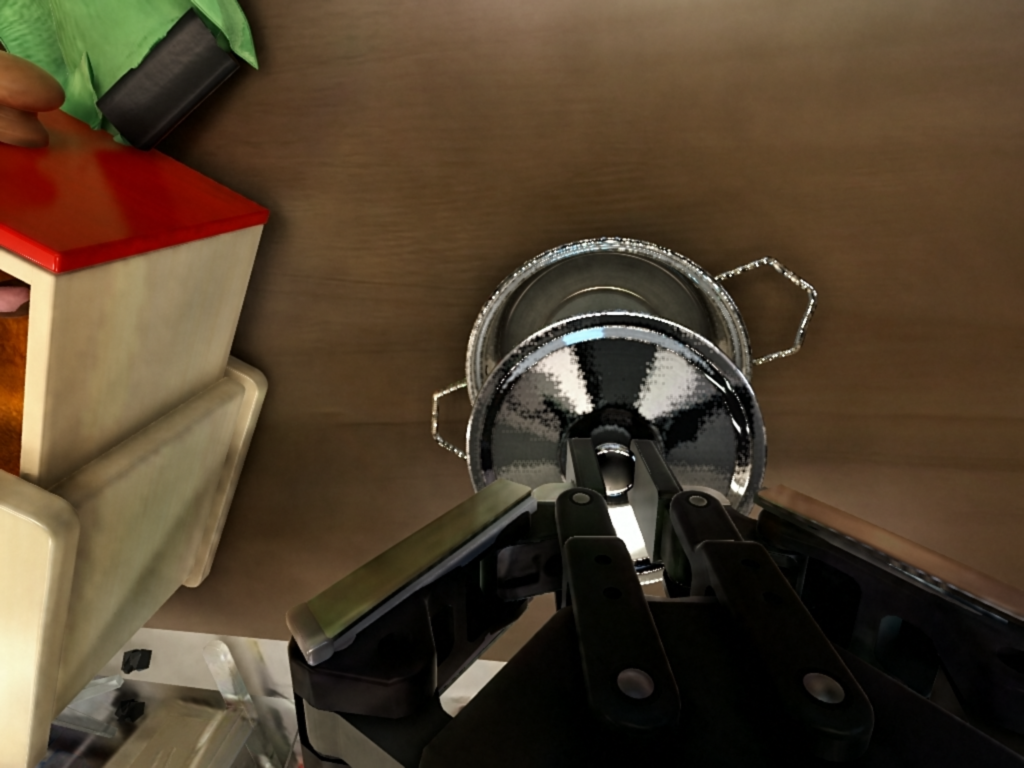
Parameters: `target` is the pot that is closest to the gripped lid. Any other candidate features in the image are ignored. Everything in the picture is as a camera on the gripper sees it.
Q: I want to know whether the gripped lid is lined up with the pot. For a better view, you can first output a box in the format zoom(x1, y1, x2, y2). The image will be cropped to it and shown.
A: zoom(270, 0, 820, 550)
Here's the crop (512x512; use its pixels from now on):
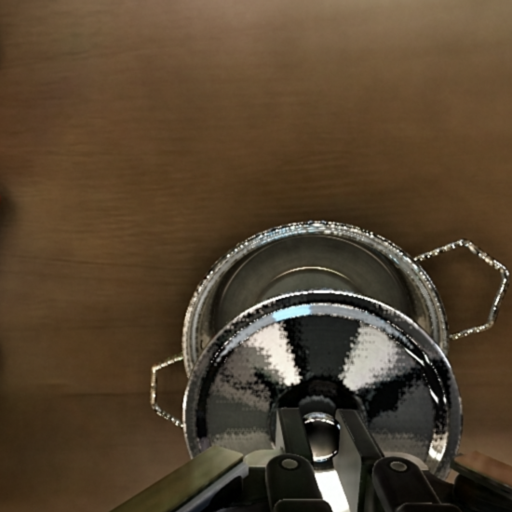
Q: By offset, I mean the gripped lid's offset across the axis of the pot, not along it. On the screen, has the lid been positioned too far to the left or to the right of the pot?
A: It has been positioned too far to the right.
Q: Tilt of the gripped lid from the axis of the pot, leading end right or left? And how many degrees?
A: 1.1 degrees left
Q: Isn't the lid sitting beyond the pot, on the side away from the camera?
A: Yes
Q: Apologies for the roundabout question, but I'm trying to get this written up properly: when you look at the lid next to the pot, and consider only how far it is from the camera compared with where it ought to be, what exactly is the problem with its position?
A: It's too far from the camera
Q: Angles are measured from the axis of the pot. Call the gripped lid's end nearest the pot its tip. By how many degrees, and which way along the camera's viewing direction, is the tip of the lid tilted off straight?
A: 9.2° away from the camera
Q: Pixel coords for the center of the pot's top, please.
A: [309, 355]
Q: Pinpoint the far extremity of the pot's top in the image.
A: [313, 463]
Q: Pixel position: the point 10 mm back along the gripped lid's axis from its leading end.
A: [317, 435]
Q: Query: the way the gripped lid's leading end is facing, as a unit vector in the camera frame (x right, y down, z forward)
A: [0.14, -0.26, 0.95]
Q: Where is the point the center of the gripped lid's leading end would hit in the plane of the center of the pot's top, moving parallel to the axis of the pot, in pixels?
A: [315, 398]
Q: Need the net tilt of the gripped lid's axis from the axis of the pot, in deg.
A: 9.3
